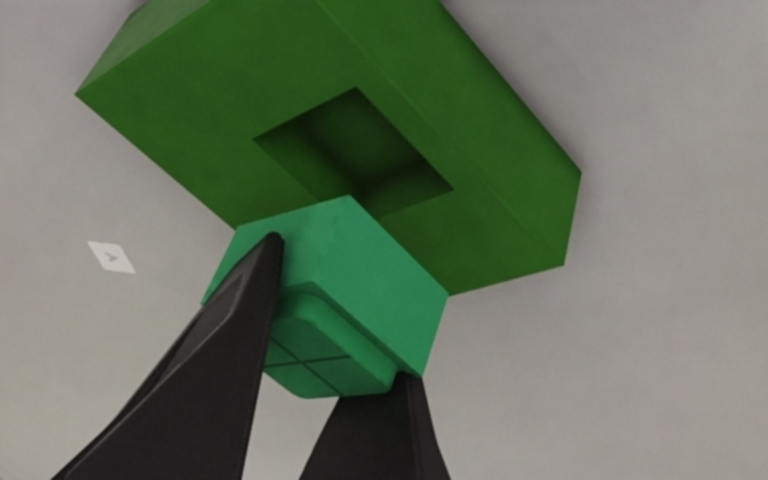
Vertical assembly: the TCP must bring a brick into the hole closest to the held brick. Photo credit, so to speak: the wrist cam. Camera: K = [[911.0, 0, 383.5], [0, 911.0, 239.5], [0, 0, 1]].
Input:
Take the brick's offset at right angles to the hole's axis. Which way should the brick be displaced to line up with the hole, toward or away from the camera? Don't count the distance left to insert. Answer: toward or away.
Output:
away

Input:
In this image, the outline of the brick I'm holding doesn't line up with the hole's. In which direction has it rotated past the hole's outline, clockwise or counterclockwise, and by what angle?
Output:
Clockwise, 2.7°.

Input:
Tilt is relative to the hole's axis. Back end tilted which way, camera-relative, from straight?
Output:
Away from the camera.

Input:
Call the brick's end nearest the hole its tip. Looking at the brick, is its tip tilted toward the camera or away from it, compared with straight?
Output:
toward

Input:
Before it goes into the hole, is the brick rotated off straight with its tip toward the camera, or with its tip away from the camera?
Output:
It's rotated with its tip toward the camera.

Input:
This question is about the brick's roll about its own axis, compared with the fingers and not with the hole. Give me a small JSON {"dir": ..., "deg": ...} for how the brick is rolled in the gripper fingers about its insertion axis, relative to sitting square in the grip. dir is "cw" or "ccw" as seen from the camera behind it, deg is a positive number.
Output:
{"dir": "cw", "deg": 9.4}

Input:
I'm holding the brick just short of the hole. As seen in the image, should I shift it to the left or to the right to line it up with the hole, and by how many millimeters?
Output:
To the left, 5.6 mm
